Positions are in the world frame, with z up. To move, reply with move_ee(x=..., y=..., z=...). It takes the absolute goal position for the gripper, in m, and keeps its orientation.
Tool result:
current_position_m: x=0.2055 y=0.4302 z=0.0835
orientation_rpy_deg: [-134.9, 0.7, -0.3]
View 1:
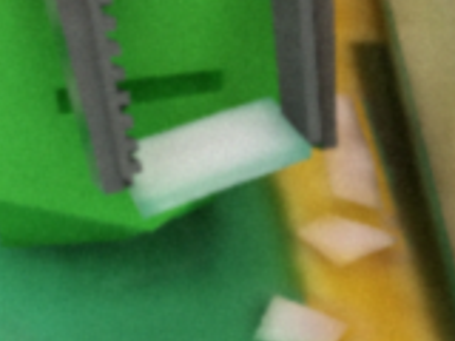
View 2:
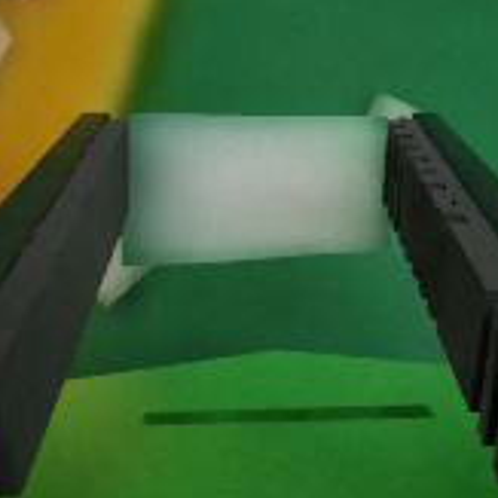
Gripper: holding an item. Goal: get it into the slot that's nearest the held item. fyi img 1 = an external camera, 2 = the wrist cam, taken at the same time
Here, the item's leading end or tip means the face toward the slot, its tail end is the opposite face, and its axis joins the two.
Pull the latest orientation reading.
[-134.9, 0.7, -0.3]
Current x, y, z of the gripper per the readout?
x=0.2055 y=0.4302 z=0.0835
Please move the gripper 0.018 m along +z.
move_ee(x=0.2055, y=0.4302, z=0.1015)
